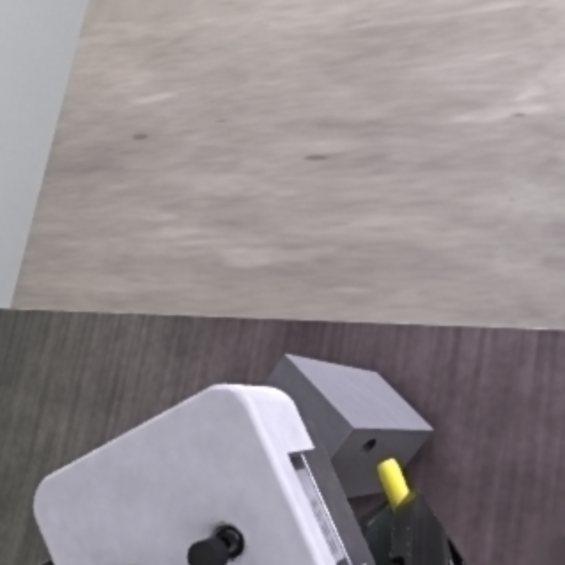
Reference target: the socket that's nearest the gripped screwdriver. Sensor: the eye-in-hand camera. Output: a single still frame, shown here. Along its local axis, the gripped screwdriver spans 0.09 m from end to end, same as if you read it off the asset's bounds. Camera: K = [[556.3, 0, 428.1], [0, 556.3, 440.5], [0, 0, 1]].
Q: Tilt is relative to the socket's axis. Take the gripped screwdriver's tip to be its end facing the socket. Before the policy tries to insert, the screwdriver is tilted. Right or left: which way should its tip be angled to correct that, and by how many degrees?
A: Left, 21 degrees
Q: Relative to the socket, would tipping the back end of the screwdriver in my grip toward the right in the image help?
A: Yes
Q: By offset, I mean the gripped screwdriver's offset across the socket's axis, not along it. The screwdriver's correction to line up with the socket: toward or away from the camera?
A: Away
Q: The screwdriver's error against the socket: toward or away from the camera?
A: Toward
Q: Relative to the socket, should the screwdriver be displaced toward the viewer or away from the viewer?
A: Away from the viewer
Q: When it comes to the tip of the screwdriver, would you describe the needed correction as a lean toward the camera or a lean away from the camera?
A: Away
